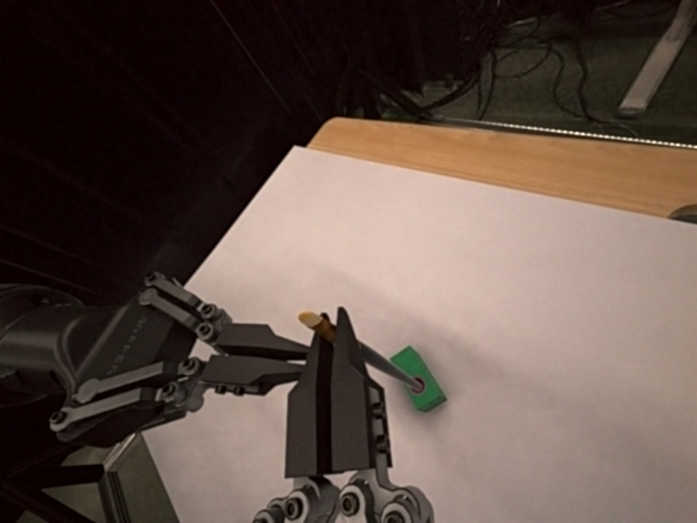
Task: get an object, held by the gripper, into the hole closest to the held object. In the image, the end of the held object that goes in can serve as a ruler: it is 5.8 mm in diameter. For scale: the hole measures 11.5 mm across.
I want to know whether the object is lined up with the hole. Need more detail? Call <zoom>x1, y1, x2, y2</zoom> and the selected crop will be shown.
<zoom>380, 350, 480, 450</zoom>
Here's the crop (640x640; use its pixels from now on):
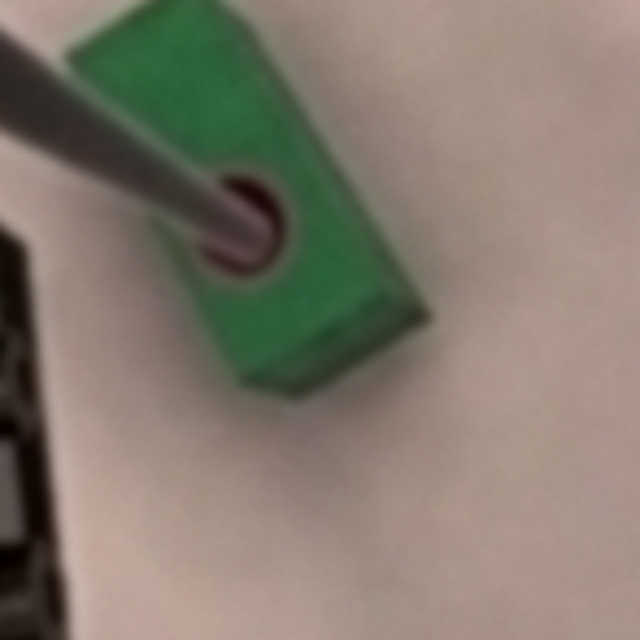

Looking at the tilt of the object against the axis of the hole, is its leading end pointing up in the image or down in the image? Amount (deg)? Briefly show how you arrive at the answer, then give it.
Leading end at [252, 239]
50 mm back along its center line: [103, 146]
If it were straight, that would be at [124, 171]
The difference has a component of 26.0 px up in the image
At about 10.94 px/mm, that's 26.0 / 10.94 = 2.4 mm
Its rear end leans asin(2.4 / 50) = 3° that way, so its leading end points down in the image
So: 3° down

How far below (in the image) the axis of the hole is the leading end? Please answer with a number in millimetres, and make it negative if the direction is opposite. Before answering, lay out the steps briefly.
Leading end at [252, 239], hole at [238, 224]
Gap along the axis ≈ 23.7 mm
Pushed straight in, it lands at [298, 264]
Its miss has a component of 43.2 px down in the image
Scale that way ≈ 8.5 px/mm
Offset = 43.2 / 8.5 = 5.1 mm
So: 5.1

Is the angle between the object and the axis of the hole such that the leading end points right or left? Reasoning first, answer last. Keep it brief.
Leading end at [252, 239]
50 mm back along its center line: [103, 146]
If it were straight, that would be at [124, 171]
The difference has a component of 19.1 px left
At about 10.0 px/mm, that's 19.1 / 10.0 = 1.9 mm
Its rear end leans asin(1.9 / 50) = 2° that way, so its leading end points right
So: Right

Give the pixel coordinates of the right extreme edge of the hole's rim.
[283, 221]

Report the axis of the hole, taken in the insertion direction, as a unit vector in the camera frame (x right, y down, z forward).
[0.43, 0.46, 0.78]

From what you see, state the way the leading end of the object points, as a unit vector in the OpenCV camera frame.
[0.46, 0.49, 0.74]

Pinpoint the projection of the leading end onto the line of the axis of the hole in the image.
[188, 197]
